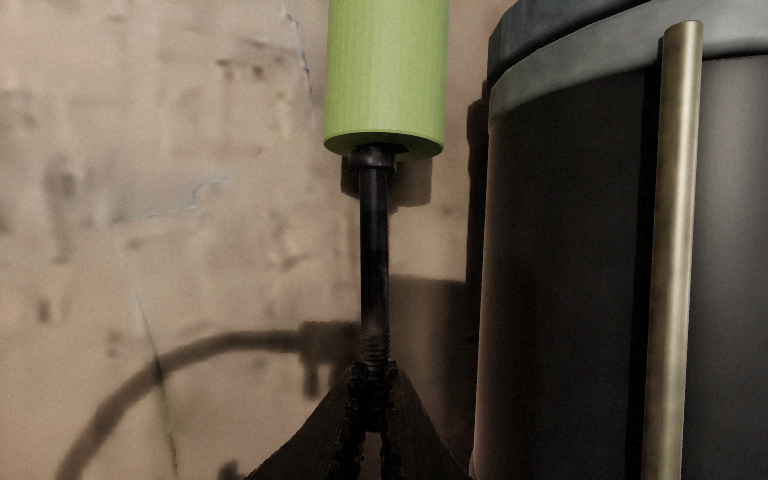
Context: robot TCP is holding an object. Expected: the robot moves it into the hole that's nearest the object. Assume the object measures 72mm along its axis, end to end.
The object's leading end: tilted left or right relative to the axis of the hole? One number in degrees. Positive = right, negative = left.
-3.2
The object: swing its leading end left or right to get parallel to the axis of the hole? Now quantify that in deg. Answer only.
Right, 3.2 degrees
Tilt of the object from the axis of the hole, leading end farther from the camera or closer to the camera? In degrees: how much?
Farther, 3.1 degrees
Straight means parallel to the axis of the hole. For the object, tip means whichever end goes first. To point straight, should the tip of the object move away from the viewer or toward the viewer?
toward
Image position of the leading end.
[372, 152]
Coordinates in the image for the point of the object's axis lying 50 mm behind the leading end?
[375, 341]
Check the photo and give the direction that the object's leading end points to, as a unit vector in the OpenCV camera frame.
[-0.02, -1.00, 0.06]
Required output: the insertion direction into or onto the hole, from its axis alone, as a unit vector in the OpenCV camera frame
[0.04, -1.00, 0.01]
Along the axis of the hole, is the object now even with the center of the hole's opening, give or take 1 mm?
Yes
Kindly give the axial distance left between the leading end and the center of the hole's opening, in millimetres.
1.0 mm
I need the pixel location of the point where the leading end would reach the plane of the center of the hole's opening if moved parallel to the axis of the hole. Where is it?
[372, 148]
